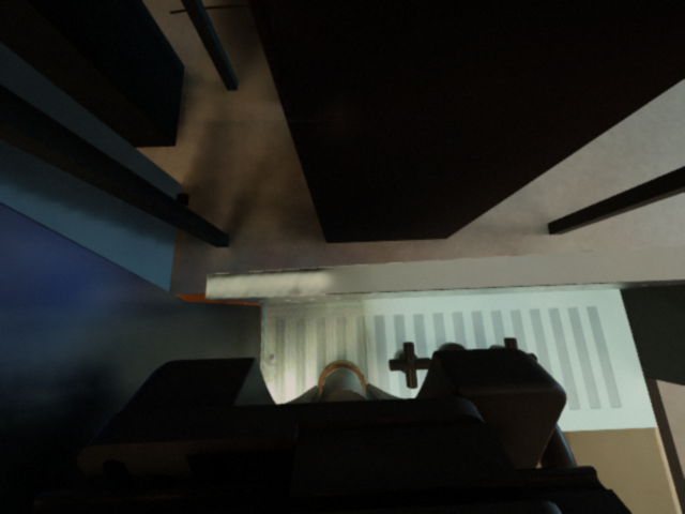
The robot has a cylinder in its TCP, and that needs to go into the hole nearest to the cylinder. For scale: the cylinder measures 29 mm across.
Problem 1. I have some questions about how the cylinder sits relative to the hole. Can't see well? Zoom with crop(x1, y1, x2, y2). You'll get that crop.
crop(300, 330, 410, 440)
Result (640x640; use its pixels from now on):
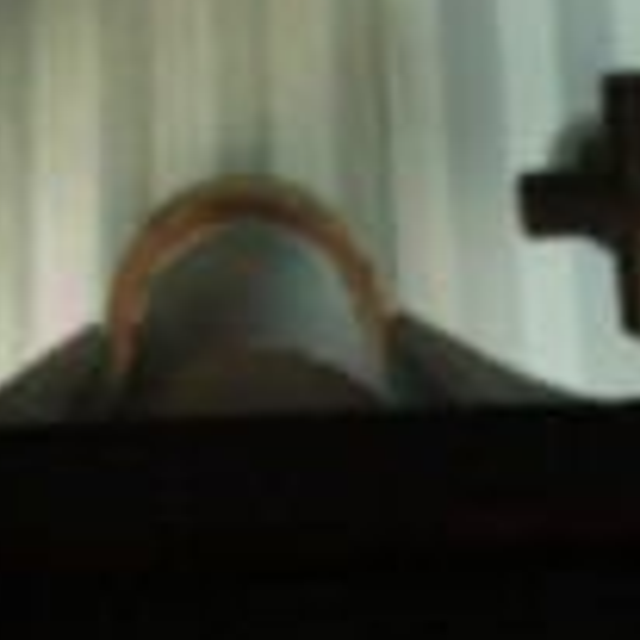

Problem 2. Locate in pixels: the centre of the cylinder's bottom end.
(245, 339)

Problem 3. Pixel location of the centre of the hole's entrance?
(245, 347)

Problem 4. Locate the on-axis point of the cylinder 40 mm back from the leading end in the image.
(250, 408)

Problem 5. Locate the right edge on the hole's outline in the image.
(363, 345)

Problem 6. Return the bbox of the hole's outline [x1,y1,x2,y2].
[128, 222, 360, 475]

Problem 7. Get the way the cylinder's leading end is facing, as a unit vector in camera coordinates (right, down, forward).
[-0.01, 0.32, 0.95]

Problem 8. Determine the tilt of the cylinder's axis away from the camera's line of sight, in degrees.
10°

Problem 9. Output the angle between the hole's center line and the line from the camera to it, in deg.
16°

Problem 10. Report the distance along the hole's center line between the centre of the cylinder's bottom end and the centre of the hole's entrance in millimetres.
Can't tell exactly at this size: about 0 to 15 mm. A closer look would settle it.

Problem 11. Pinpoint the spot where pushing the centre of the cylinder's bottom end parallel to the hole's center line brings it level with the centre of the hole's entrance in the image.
(245, 328)

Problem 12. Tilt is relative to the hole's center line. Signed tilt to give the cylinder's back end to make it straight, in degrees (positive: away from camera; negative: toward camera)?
+6°

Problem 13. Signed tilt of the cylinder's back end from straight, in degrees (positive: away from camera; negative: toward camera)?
-6°

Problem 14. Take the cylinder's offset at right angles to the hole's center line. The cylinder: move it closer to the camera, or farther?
Farther

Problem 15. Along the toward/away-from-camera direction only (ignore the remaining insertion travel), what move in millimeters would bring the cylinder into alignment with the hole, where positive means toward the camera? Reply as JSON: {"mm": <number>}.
{"mm": -2.5}
